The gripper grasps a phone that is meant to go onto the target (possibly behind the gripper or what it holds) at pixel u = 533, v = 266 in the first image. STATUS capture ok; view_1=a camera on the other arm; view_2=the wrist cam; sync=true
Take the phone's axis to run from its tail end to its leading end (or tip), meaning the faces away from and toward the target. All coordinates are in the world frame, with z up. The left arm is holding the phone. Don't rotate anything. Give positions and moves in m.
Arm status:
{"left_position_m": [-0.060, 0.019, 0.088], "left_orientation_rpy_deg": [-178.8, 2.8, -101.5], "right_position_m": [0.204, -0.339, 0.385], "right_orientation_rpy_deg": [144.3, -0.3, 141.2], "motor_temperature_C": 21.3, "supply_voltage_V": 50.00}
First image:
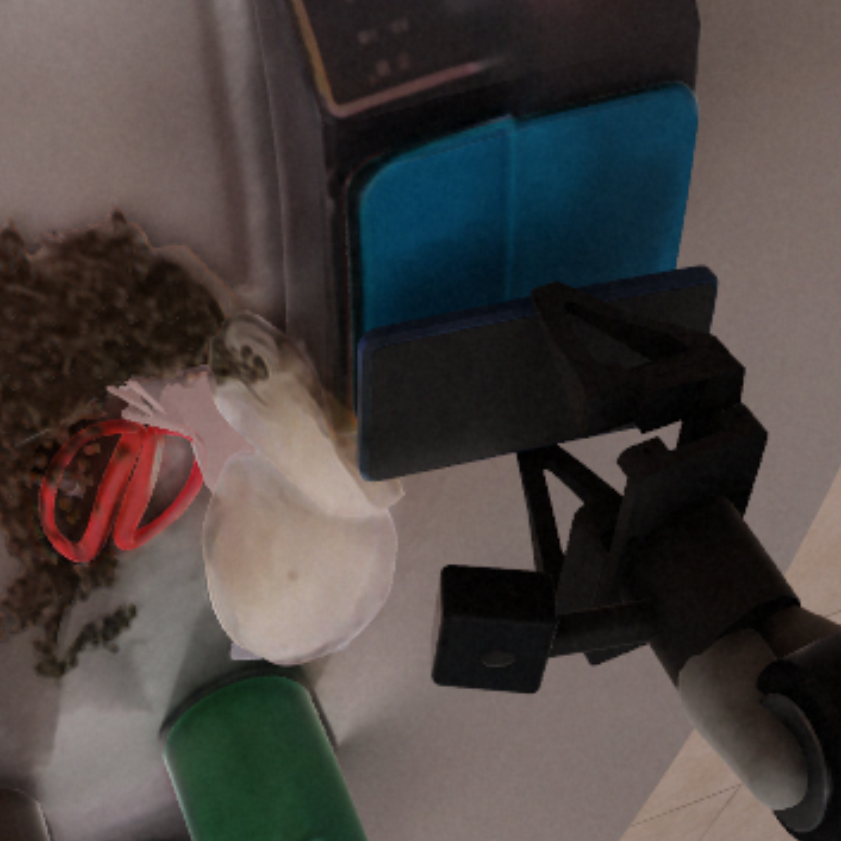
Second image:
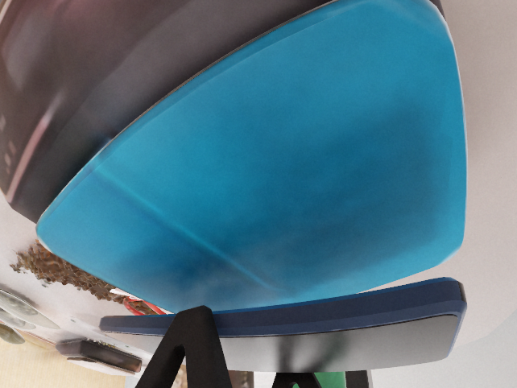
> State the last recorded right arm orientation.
[144.3, -0.3, 141.2]

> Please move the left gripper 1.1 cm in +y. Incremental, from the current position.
[0.000, 0.011, 0.000]
